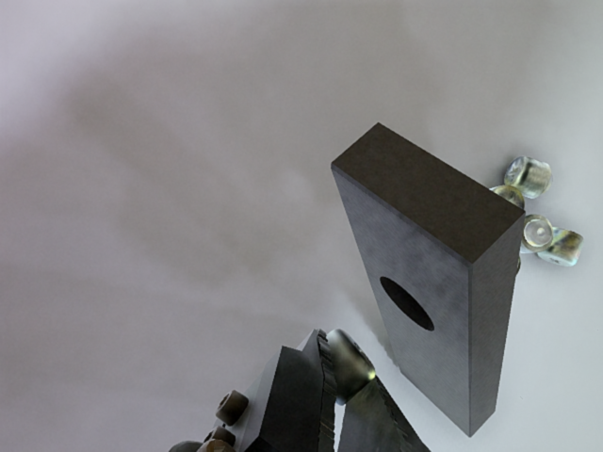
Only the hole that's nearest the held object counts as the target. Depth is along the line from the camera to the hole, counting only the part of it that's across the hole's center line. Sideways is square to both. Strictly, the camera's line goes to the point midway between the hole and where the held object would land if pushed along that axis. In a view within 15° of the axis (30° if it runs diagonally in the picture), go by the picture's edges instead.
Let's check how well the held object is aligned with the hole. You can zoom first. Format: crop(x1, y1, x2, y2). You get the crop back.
crop(290, 250, 470, 430)
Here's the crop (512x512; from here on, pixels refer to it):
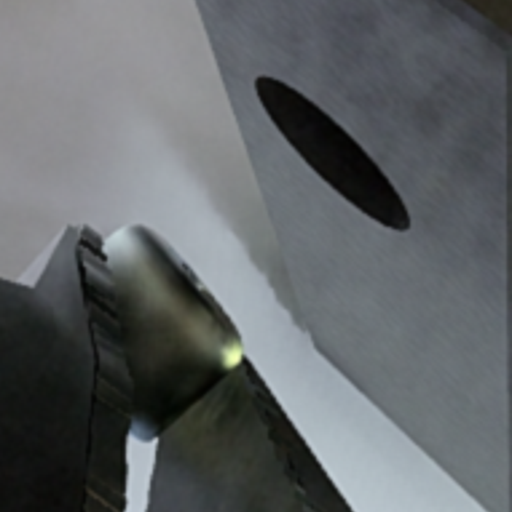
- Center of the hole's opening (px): (330, 153)
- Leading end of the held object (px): (196, 280)
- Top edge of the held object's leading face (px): (141, 212)
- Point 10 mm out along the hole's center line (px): (245, 235)
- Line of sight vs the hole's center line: 76°
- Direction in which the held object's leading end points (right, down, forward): [0.76, -0.65, 0.00]
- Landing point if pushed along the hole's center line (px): (323, 158)
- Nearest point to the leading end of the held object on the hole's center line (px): (201, 278)
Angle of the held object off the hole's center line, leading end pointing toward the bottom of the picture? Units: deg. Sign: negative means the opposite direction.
4
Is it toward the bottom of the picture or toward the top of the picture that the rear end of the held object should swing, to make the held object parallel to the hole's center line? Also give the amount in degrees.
Down, 4°
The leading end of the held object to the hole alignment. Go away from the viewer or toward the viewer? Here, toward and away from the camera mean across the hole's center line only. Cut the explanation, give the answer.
Toward
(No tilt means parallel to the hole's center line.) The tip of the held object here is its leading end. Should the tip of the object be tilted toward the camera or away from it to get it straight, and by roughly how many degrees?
Away from the camera, 11°
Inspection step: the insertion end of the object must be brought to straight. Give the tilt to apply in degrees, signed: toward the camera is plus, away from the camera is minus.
-11°
